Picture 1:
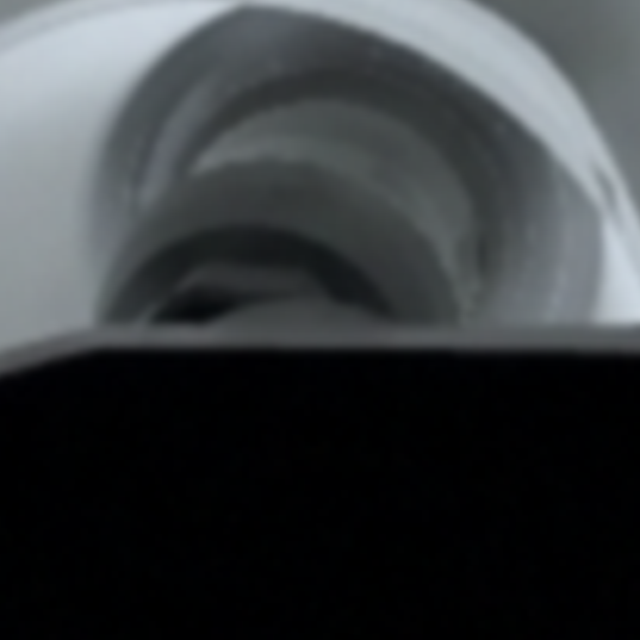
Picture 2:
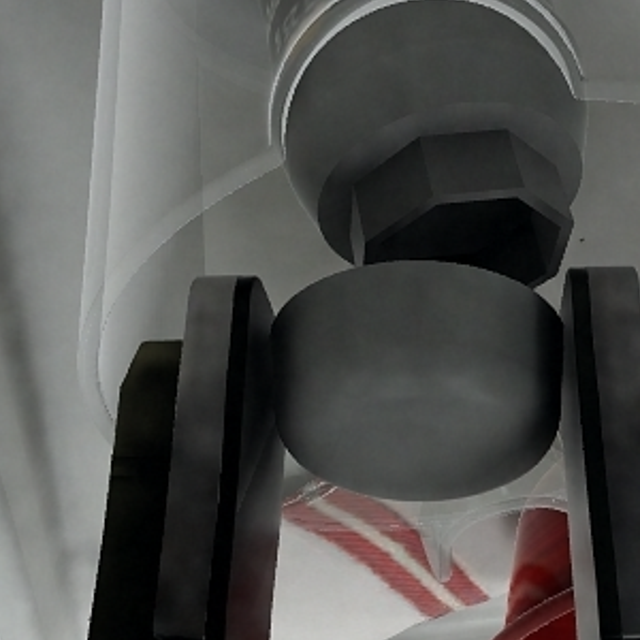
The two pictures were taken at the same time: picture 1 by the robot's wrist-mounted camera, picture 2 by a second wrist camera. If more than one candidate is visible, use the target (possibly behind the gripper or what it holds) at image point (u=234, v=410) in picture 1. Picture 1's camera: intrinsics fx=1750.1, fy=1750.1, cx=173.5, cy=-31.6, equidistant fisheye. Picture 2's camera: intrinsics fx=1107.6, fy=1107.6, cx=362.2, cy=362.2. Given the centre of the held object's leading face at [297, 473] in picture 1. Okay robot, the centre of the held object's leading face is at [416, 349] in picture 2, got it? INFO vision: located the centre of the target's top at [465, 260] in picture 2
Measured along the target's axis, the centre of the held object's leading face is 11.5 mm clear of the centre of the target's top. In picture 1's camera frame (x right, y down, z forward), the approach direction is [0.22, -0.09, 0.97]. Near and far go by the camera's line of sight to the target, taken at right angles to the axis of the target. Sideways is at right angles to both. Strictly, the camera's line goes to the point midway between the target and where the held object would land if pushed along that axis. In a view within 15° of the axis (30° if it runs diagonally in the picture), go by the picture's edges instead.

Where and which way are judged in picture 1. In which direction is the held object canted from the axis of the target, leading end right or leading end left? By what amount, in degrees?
left, 10°
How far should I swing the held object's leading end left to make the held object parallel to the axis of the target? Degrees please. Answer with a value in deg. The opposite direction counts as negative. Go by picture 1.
-10
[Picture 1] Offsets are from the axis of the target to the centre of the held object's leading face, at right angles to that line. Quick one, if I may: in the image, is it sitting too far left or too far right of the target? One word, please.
right
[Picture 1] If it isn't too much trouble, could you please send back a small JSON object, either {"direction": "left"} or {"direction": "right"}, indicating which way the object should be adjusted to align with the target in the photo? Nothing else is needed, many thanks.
{"direction": "left"}
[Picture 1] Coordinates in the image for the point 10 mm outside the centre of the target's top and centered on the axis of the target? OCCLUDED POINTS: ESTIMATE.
[213, 448]
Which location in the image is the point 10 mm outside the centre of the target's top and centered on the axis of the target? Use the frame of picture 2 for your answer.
[483, 334]
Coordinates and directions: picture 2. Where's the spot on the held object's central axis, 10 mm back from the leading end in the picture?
[416, 433]
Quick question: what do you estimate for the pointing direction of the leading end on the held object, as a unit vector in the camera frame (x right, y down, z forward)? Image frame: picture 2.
[0.03, -0.85, 0.52]
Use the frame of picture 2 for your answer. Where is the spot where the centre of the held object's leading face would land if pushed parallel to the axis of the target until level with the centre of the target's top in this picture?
[398, 262]
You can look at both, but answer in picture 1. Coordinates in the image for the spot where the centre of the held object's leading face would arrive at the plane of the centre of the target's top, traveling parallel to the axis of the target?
[317, 427]
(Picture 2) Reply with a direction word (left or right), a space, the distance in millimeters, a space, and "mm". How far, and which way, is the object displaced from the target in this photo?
left 7.3 mm
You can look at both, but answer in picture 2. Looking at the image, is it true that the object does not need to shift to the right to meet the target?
No
